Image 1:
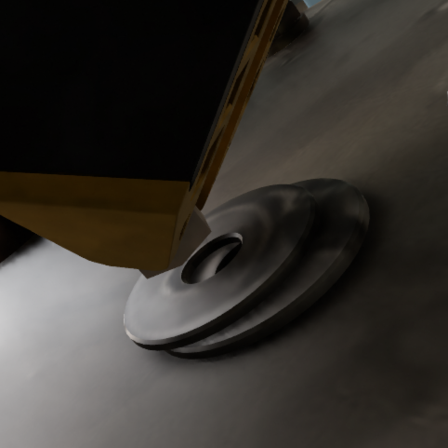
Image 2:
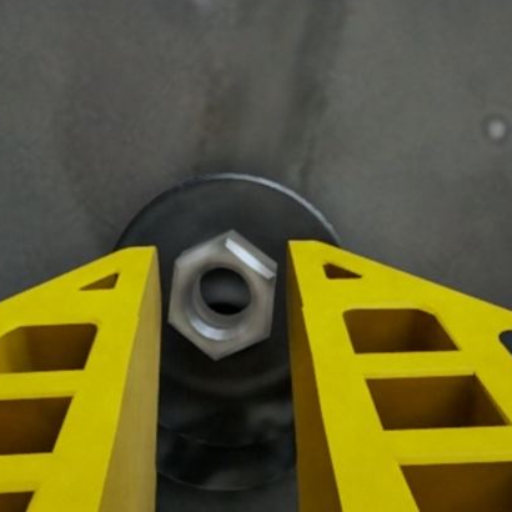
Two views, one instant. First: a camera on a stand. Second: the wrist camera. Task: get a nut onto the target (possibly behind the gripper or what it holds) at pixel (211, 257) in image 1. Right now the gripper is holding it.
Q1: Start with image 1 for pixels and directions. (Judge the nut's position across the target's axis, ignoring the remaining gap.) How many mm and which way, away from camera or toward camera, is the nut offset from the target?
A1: 2.8 mm away from the camera.

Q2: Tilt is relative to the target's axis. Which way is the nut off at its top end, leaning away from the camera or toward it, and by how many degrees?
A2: Toward the camera, 1.6°

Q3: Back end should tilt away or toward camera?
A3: away

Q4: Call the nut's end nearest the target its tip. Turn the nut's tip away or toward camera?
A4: toward

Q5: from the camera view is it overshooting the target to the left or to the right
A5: to the left

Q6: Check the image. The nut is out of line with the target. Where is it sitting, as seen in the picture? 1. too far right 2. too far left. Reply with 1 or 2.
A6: 2

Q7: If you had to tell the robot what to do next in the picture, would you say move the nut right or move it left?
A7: I'd say move it right.
